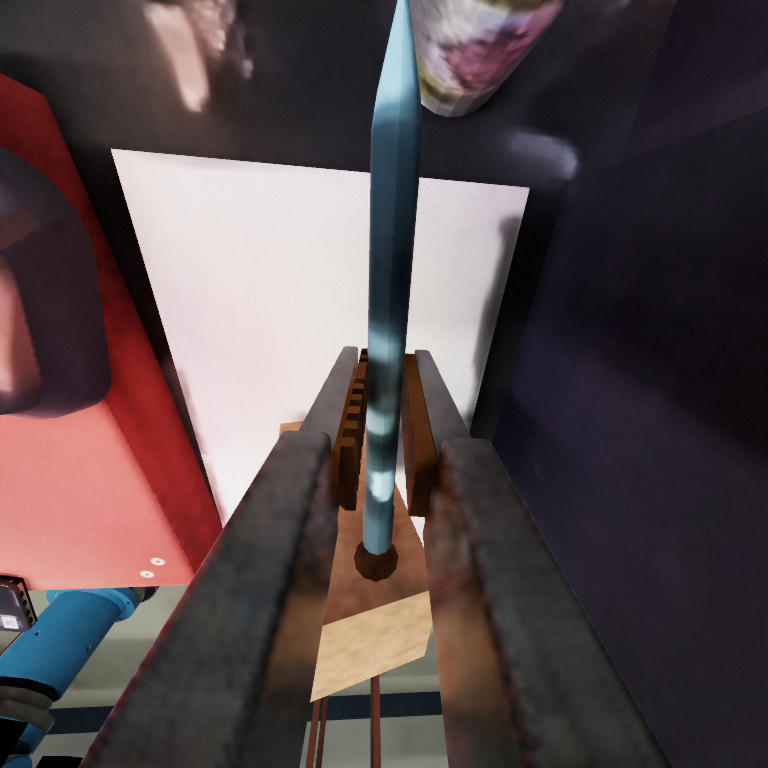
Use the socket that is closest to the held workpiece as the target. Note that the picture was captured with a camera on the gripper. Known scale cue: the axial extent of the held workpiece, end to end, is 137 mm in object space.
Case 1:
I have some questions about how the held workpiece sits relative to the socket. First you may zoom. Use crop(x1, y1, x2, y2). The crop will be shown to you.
crop(300, 470, 470, 640)
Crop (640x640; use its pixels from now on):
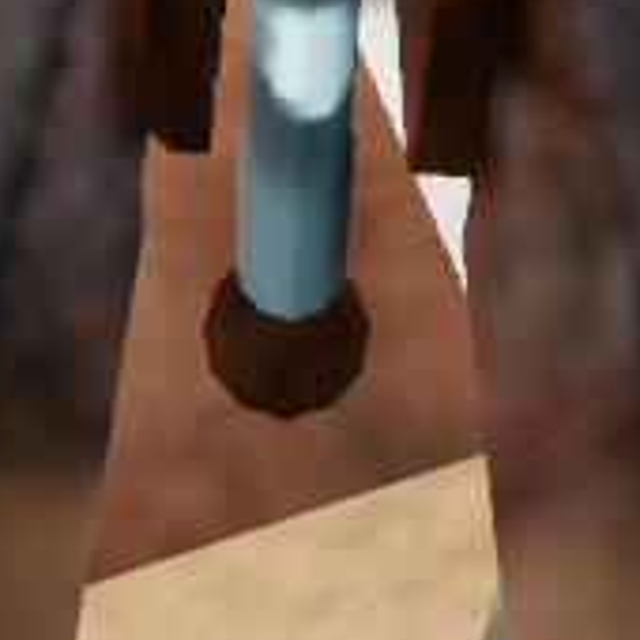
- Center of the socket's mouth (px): (286, 326)
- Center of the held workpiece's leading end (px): (290, 272)
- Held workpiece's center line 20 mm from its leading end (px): (297, 133)
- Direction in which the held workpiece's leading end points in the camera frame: [-0.04, 0.91, 0.42]
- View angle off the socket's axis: 31°
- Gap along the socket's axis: 1.9 mm
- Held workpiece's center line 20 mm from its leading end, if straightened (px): (298, 135)
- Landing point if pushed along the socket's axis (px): (290, 284)

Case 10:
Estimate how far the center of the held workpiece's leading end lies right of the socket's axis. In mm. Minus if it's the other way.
+0.1

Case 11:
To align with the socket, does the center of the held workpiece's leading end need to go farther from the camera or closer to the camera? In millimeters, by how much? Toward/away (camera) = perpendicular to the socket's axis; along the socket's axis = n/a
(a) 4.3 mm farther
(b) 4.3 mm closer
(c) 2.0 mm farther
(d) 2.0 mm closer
b
